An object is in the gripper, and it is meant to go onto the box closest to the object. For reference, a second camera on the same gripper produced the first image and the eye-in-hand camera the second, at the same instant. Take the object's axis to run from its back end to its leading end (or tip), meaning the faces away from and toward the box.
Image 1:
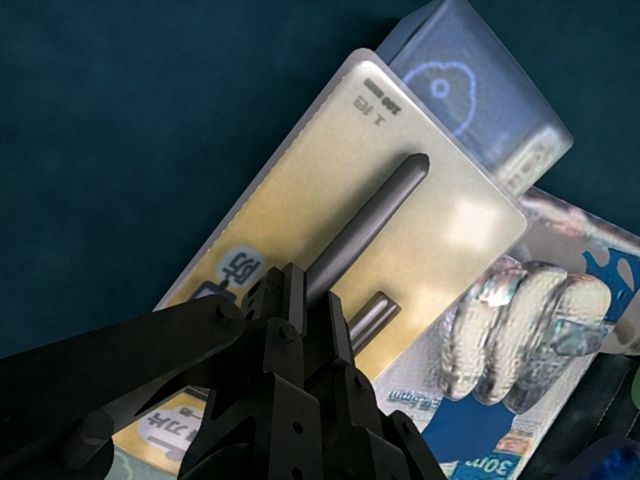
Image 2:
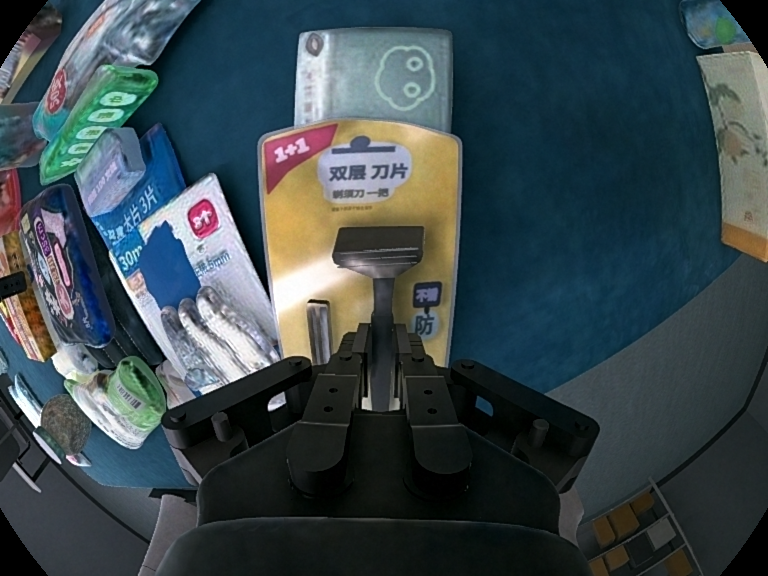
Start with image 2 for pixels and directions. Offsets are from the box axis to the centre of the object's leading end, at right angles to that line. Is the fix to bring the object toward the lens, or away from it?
Toward the lens, 8 mm.
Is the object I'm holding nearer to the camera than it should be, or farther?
It's farther than it should be.
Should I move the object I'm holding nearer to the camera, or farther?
I should move it nearer.
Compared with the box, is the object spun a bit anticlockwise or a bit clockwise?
anticlockwise
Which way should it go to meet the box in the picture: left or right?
Right
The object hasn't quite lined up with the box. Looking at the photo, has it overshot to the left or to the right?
It has overshot to the left.
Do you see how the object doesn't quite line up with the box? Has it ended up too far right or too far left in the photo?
It's ended up too far left.
